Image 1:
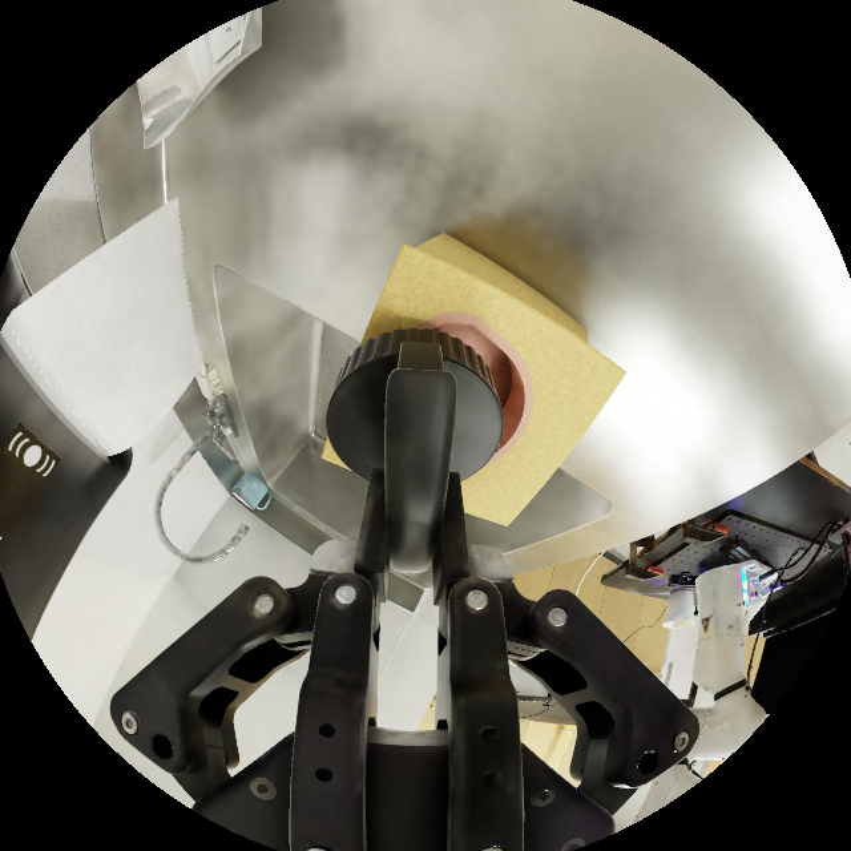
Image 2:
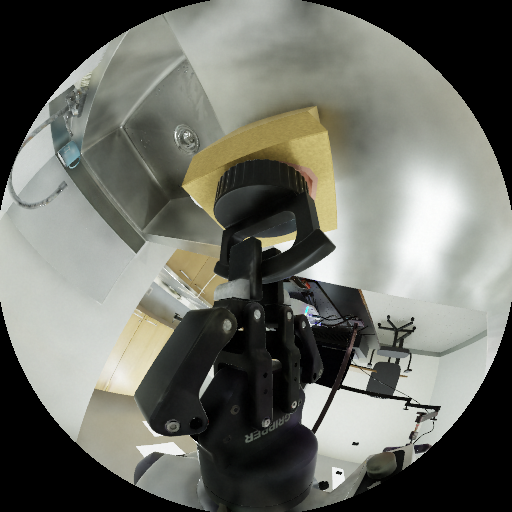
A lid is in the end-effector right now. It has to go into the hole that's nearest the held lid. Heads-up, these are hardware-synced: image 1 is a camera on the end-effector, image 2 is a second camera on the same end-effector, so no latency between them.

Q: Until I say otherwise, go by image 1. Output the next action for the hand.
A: Swing the lid's tail end 3° to the left and 9° nearer to the camera, pivoting on its leading end. Shift the lid 15.4 mm to the right and 4.9 mm further from the camera. Then slide it straight in.

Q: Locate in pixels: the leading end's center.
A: (415, 402)

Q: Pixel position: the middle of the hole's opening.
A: (449, 406)

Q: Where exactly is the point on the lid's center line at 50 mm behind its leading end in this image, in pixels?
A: (412, 496)

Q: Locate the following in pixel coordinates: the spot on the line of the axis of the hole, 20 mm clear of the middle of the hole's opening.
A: (451, 429)

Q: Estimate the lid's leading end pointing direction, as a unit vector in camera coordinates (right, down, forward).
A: [-0.01, -0.63, 0.77]

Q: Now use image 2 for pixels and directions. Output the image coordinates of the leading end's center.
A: (262, 193)

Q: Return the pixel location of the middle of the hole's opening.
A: (270, 200)

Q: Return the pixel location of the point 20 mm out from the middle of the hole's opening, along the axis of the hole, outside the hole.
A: (273, 218)

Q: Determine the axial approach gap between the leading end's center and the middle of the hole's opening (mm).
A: 6.9 mm

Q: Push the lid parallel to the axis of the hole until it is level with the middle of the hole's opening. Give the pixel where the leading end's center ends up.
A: (262, 187)

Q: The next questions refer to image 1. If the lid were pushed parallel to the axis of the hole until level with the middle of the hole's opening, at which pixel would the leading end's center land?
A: (416, 395)
